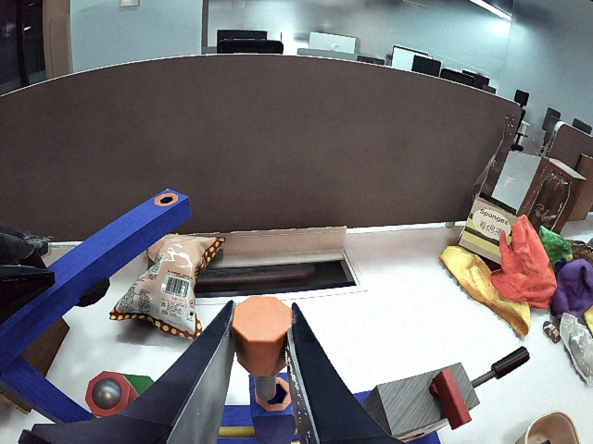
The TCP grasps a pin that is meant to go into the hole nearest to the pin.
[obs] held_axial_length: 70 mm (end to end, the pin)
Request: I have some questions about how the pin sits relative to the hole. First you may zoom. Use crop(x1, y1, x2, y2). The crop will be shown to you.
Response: crop(220, 330, 320, 430)
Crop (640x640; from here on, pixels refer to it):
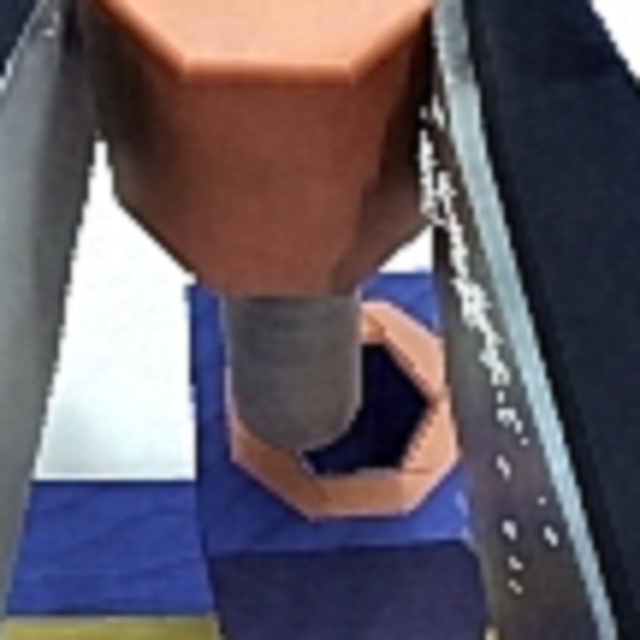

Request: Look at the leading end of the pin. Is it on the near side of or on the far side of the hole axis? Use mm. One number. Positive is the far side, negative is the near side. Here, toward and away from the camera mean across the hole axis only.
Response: -2.5

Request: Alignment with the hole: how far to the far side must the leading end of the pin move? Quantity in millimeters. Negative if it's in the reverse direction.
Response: +2.5

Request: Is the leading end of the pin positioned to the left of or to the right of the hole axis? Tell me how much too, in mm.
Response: 4.2 mm left

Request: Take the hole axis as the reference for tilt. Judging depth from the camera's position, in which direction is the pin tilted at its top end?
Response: Away from the camera's position

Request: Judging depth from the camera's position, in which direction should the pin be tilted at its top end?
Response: Toward the camera's position
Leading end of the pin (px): (297, 417)
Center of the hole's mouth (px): (348, 406)
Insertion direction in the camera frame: [-0.07, 0.81, 0.58]
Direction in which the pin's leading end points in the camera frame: [-0.06, 0.83, 0.55]
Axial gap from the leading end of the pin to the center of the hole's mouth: 4.0 mm
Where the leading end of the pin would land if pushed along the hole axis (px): (297, 433)
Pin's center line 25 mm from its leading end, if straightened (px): (292, 302)
